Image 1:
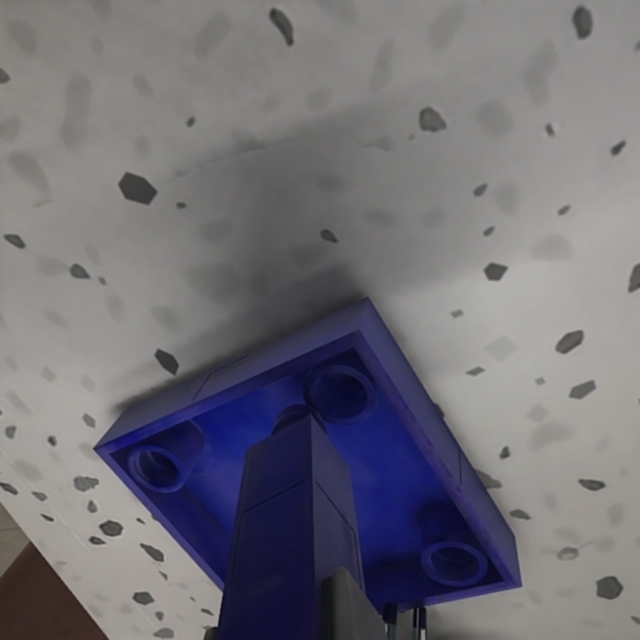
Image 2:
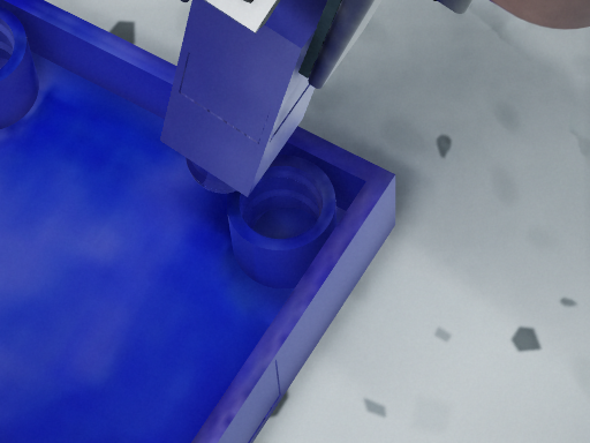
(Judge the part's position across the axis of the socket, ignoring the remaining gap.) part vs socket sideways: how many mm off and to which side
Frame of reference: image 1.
13.2 mm, left

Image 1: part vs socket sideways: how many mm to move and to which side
13.2 mm, right

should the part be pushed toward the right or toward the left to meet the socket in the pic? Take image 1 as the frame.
toward the right

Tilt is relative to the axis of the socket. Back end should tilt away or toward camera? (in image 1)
away

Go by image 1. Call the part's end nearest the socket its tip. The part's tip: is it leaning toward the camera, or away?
away

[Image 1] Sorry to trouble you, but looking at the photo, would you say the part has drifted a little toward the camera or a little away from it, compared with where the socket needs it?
away

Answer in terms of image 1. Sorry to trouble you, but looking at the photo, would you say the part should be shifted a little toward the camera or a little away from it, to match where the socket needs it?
toward

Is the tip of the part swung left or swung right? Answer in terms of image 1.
It's swung left.

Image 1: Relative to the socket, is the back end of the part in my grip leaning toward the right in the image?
Yes
